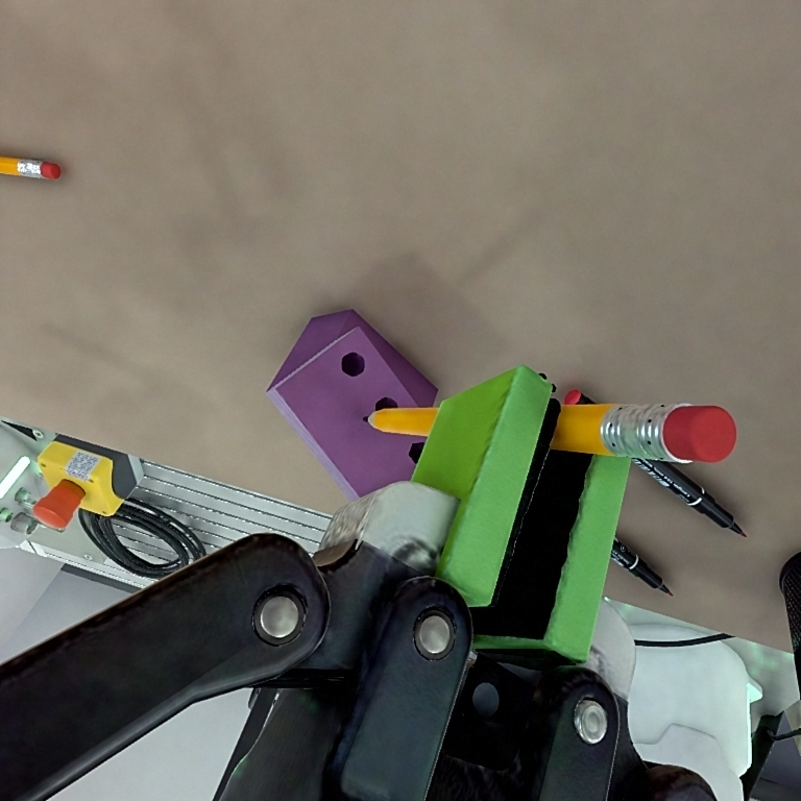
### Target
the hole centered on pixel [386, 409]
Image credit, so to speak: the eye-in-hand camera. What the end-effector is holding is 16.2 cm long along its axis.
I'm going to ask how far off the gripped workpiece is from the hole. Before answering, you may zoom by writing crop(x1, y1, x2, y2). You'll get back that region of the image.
crop(300, 360, 410, 470)
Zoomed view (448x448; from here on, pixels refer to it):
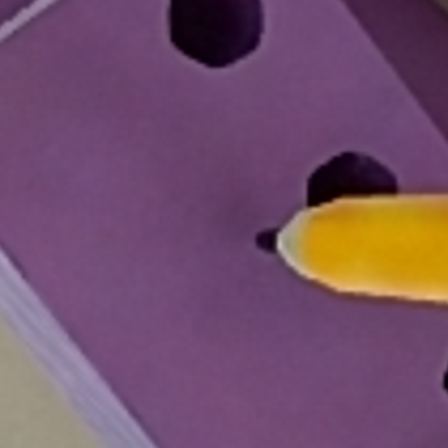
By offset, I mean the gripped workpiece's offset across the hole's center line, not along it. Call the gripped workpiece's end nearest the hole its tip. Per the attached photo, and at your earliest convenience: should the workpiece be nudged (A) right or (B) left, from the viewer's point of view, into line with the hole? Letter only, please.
A
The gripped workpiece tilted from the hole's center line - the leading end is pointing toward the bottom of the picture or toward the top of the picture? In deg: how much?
0.0°
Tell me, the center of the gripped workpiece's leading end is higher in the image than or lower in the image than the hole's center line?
lower
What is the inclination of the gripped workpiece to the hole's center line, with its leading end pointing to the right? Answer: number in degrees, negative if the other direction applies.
-1.3
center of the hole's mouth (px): (353, 200)
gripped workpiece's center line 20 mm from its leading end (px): (323, 243)
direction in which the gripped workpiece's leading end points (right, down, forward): [-0.30, 0.02, 0.95]
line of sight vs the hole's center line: 15.0°
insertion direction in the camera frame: [-0.28, 0.02, 0.96]
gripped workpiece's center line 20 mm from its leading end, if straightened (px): (317, 243)
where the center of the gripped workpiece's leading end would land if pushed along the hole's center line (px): (262, 240)
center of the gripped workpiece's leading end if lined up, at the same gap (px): (353, 200)
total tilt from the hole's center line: 1.3°
